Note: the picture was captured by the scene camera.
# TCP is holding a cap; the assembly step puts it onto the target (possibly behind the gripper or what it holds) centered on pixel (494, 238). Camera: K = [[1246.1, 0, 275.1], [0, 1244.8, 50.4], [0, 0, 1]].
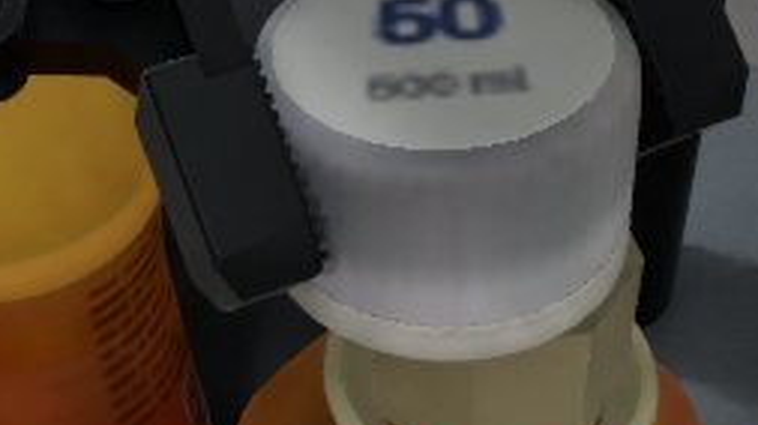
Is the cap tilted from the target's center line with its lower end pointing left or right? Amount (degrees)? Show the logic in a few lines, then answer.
Lower end at [444, 223]
20 mm back along its center line: [439, 46]
If it were straight, that would be at [447, 49]
The difference has a component of 7.4 px left
At about 12.34 px/mm, that's 7.4 / 12.34 = 0.6 mm
Its upper end leans asin(0.6 / 20) = 2° that way, so its lower end points right
Answer: right, 2 deg
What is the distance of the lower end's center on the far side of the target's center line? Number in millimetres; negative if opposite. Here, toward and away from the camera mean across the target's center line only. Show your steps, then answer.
Lower end at [444, 223], target at [494, 238]
Gap along the axis ≈ 2.8 mm
Pushed straight on, it lands at [443, 244]
Its miss has a component of 9.8 px to the near side
Scale that way ≈ 7.83 px/mm
Offset = 9.8 / 7.83 = 1.3 mm
Answer: -1.3
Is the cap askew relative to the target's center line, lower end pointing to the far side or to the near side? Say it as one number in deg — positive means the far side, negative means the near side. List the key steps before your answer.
Lower end at [444, 223]
20 mm back along its center line: [439, 46]
If it were straight, that would be at [447, 49]
The difference has a component of 2.7 px to the far side
At about 7.41 px/mm, that's 2.7 / 7.41 = 0.4 mm
Its upper end leans asin(0.4 / 20) = 1° that way, so its lower end points to the near side
Answer: -1
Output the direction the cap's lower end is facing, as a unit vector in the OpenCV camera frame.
[0.10, 0.81, 0.58]
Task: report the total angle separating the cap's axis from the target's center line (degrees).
2 deg
